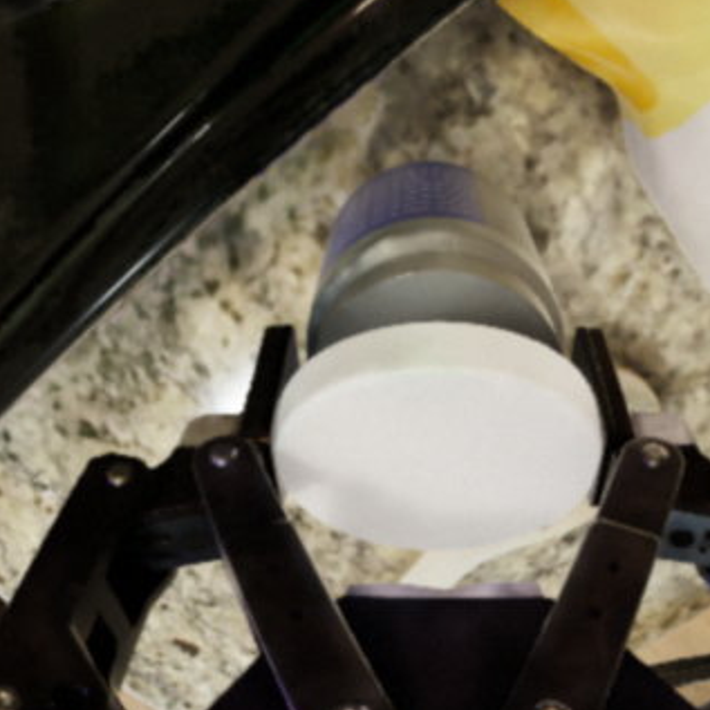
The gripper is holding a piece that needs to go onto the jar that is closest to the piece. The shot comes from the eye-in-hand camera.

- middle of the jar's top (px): [439, 389]
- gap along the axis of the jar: 17.2 mm
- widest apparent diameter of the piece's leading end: 318 px
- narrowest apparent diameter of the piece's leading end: 191 px
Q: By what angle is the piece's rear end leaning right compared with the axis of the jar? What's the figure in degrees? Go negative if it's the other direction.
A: -1
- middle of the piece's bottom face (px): [437, 432]
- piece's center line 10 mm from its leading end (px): [438, 472]
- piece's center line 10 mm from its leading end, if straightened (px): [438, 461]
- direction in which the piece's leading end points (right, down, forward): [-0.03, -0.62, 0.78]
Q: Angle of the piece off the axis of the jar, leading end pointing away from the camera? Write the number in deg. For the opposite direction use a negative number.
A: -19
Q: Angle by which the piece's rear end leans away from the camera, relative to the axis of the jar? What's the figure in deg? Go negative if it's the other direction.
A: 19
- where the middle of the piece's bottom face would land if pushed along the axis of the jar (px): [436, 388]
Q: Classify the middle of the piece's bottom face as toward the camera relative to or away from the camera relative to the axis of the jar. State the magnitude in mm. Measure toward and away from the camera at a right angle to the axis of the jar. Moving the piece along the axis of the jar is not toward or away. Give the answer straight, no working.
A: toward, 0.3 mm
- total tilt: 19°
